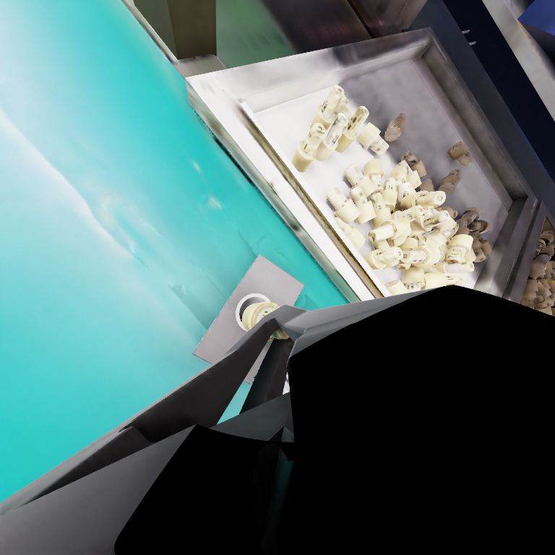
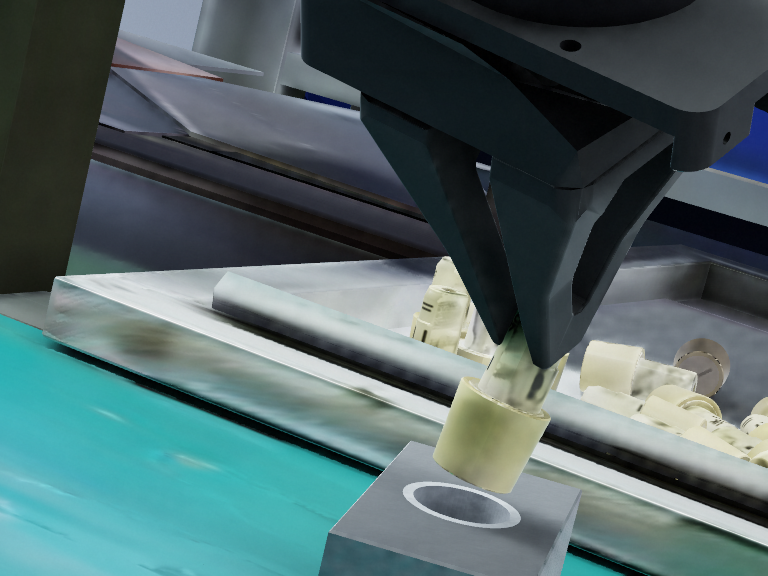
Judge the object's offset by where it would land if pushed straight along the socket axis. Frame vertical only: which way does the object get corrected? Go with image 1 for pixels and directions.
Toward the top

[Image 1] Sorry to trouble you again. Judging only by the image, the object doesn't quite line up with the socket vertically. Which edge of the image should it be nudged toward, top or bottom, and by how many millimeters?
Top, 3.1 mm

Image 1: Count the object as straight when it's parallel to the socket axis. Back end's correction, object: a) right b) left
b

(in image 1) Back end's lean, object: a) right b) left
a

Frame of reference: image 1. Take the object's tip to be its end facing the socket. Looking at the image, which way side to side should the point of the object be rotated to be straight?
Right

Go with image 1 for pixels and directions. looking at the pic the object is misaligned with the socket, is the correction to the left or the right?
to the right
